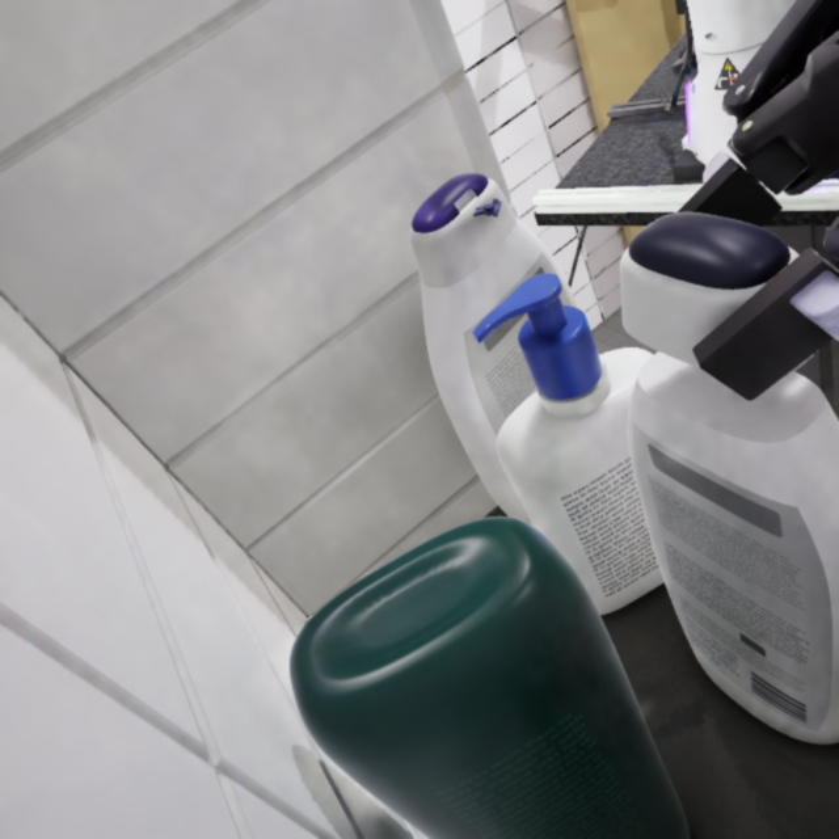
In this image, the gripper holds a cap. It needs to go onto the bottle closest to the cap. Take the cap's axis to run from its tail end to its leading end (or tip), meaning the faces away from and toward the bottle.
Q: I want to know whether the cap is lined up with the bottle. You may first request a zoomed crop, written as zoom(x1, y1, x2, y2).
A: zoom(479, 200, 839, 560)
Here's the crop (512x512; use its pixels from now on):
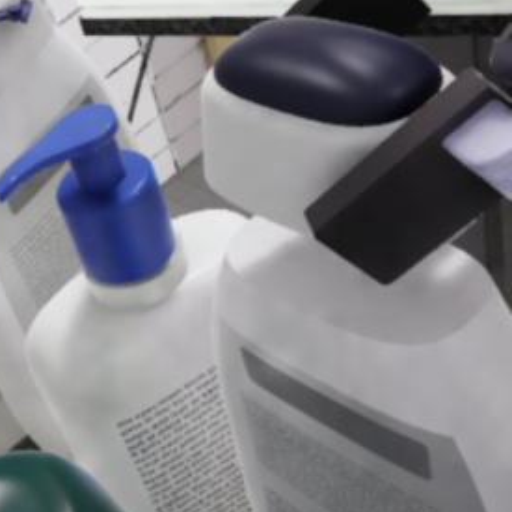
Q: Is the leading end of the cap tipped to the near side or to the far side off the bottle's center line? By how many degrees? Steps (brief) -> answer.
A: If it were straight, the cap would be seen about 50° from end-on
It's seen about 52° from end-on
Its tail end leans 52 - 50 = 2° to the far side, so its leading end points to the near side
=> near side, 2 deg
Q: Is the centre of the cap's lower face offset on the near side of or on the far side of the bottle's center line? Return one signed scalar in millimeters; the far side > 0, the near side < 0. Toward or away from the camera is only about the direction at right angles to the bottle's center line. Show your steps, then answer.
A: Leading end at (334, 181), bottle at (348, 265)
Gap along the axis ≈ 26.4 mm
Pushed straight on, it lands at (350, 271)
Its miss has a component of 6.3 px to the near side
Scale that way ≈ 3.1 px/mm
Offset = 6.3 / 3.1 = 2.0 mm
=> -2.0
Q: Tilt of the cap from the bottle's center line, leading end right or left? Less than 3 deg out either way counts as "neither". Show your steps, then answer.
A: Leading end at (334, 181)
30 mm back along its center line: (318, 57)
If it were straight, that would be at (312, 61)
The difference has a component of 6.0 px right
At about 5.72 px/mm, that's 6.0 / 5.72 = 1.0 mm
Its tail end leans asin(1.0 / 30) = 2° that way, so its leading end points left
=> neither
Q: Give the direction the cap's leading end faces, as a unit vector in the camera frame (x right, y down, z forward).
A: [0.35, 0.71, 0.61]
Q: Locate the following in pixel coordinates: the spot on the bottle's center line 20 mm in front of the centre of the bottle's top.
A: (336, 198)
